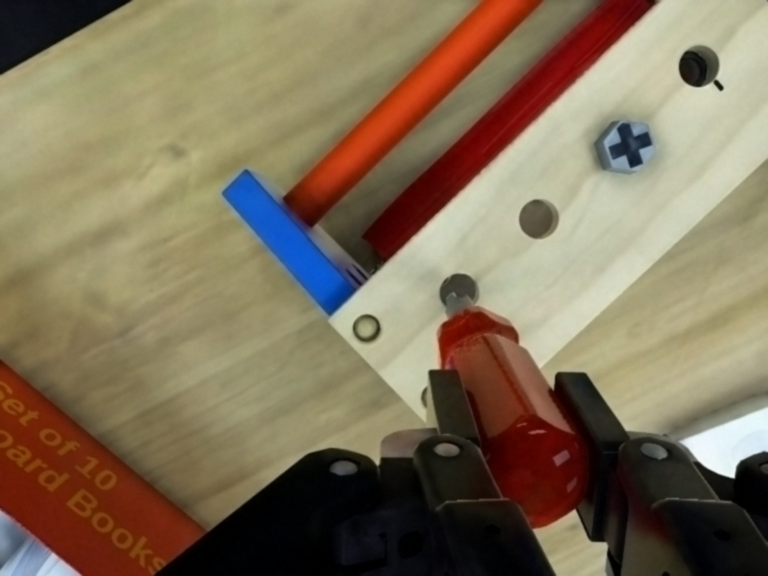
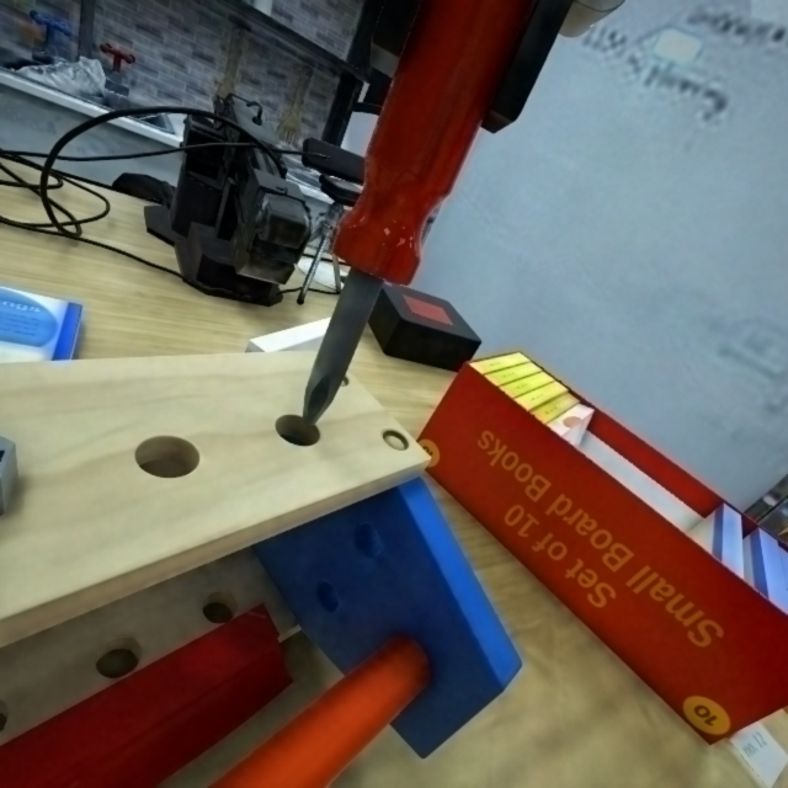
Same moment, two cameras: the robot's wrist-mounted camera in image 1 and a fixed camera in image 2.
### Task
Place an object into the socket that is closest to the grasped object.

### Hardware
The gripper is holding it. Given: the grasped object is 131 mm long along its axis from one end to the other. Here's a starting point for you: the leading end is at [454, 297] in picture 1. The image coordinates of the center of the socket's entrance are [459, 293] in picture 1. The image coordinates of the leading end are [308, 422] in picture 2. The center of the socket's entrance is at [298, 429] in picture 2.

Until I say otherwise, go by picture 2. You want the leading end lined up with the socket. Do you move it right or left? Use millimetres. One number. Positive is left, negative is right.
2.1
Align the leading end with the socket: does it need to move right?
No
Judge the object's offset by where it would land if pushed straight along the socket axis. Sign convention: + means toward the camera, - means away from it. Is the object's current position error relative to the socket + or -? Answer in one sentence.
The error is -.
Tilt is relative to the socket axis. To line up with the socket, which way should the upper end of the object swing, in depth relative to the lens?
Toward the lens
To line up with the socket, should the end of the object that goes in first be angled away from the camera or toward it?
away
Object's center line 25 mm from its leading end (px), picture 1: [463, 317]
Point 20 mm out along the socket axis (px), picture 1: [465, 299]
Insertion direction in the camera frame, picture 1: [0.00, -0.11, 0.99]
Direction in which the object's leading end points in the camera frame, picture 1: [-0.02, -0.26, 0.96]
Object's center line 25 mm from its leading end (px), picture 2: [335, 354]
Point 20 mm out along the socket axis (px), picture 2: [319, 380]
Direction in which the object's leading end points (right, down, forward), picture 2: [-0.40, 0.85, 0.34]
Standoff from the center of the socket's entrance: 3.0 mm
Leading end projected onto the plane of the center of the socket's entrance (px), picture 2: [305, 429]
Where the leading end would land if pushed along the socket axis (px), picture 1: [453, 296]
